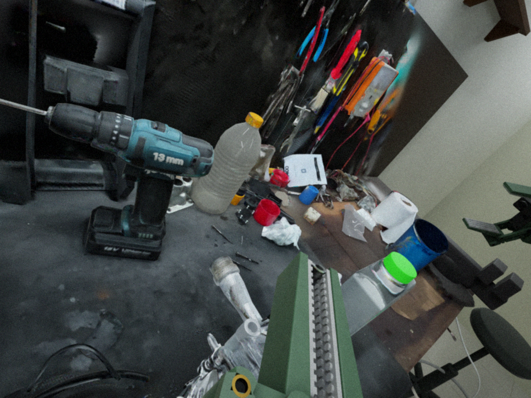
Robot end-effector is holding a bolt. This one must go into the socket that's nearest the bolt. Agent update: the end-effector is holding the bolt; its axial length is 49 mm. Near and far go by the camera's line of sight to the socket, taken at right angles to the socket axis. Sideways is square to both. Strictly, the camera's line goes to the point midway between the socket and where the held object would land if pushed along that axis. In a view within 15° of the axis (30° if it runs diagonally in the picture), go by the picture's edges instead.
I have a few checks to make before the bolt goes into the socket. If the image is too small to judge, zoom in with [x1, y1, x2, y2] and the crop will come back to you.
[210, 270, 310, 370]
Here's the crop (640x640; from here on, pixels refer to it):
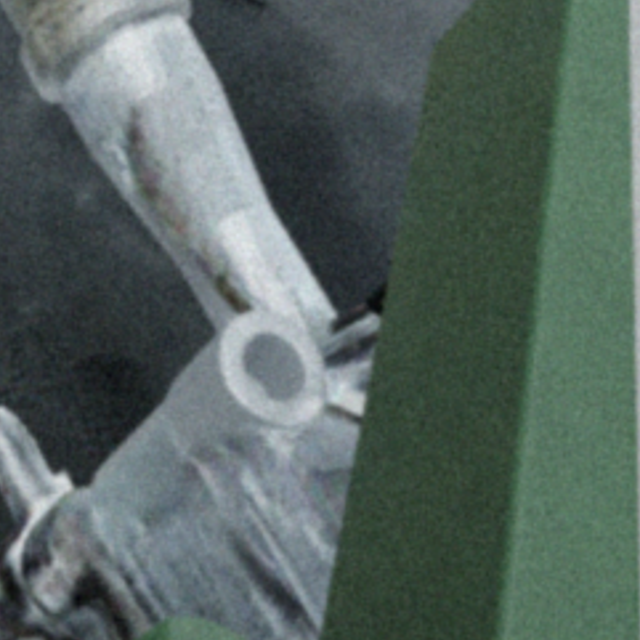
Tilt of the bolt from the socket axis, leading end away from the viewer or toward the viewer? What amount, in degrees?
2 deg toward
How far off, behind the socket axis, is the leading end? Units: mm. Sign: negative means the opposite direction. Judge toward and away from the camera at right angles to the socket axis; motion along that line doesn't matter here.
+3
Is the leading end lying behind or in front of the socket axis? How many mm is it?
3 mm behind
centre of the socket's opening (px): x=274, y=365
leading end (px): x=388, y=314
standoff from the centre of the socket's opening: 12 mm
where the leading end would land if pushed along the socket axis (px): x=324, y=381
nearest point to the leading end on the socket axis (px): x=338, y=297
